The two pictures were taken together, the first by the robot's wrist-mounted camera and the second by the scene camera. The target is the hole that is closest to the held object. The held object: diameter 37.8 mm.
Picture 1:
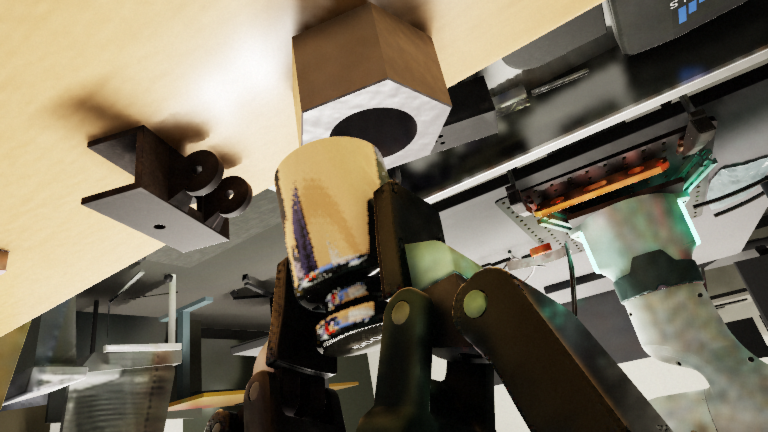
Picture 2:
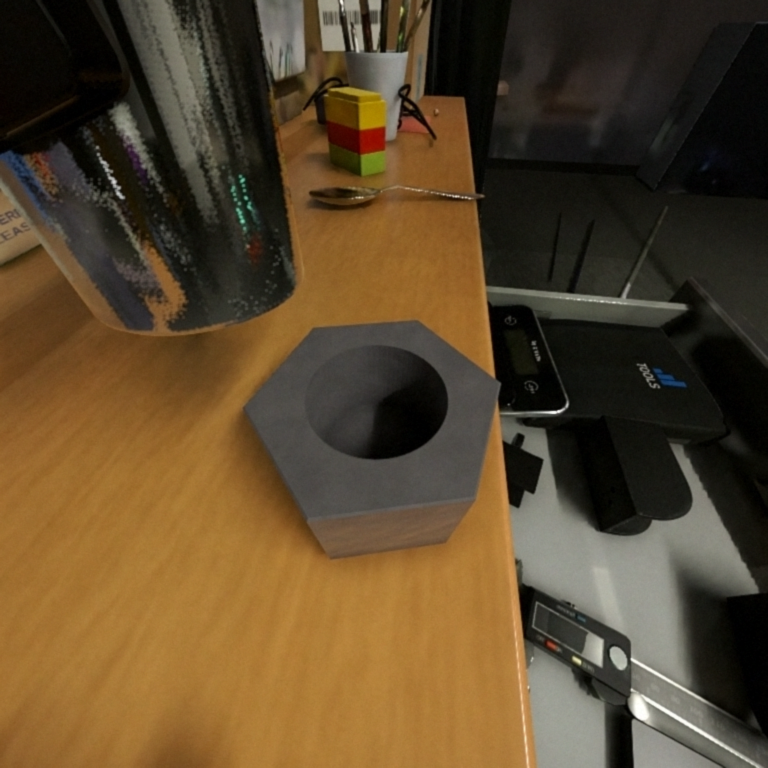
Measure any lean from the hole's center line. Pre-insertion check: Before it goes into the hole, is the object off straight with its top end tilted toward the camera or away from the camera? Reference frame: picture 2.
Its top end is tilted 7° away from the camera.
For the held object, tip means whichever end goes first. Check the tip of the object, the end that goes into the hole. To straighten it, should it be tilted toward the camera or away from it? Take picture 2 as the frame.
Away from it
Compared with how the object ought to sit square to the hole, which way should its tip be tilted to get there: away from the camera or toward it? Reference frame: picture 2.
Away from the camera
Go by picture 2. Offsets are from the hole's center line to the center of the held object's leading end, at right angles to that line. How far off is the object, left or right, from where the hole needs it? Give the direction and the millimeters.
30.4 mm left
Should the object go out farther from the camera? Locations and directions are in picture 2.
No
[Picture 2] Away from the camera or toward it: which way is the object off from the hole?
away
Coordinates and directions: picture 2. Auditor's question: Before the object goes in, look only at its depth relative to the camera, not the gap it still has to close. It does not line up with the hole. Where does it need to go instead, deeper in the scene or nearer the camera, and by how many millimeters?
Nearer the camera, 14.5 mm
